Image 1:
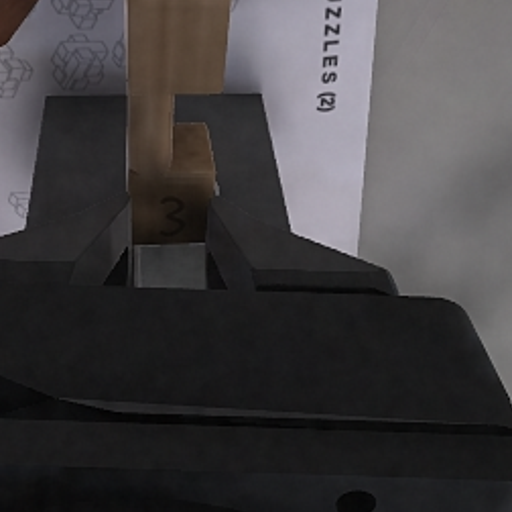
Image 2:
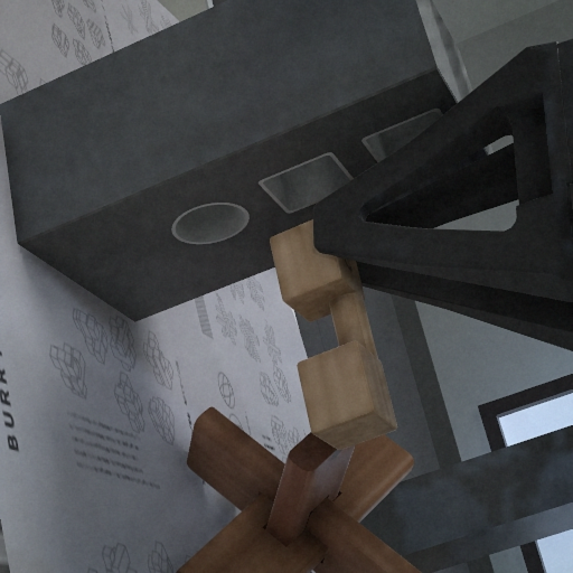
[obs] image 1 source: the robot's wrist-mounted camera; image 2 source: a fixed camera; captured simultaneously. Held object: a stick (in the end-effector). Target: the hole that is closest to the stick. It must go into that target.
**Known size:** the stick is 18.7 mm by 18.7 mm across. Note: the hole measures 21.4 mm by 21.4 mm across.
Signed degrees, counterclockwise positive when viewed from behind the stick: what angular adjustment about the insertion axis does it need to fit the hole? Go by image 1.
-2.5

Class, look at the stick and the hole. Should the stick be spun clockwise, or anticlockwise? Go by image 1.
clockwise

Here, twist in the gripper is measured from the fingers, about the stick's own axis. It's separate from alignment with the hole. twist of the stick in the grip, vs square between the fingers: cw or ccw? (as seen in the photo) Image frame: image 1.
ccw

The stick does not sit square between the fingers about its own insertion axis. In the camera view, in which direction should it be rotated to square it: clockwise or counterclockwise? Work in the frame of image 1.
Clockwise

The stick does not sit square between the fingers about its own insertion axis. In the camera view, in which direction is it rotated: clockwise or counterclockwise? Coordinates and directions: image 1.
Counterclockwise

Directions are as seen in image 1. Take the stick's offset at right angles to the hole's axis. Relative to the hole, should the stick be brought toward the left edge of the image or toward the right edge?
It should be brought toward the right edge.

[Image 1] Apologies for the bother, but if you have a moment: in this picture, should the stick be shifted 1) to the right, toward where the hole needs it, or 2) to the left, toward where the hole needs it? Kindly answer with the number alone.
1

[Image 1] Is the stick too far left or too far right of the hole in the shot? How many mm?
Left, 4 mm

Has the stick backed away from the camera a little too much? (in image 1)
Yes

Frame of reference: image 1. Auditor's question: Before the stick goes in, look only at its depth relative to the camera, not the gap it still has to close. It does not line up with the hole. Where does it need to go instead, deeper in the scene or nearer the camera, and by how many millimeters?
Nearer the camera, 5 mm

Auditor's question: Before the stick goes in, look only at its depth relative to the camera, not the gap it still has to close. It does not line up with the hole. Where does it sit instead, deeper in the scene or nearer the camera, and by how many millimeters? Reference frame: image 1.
Deeper in the scene, 5 mm
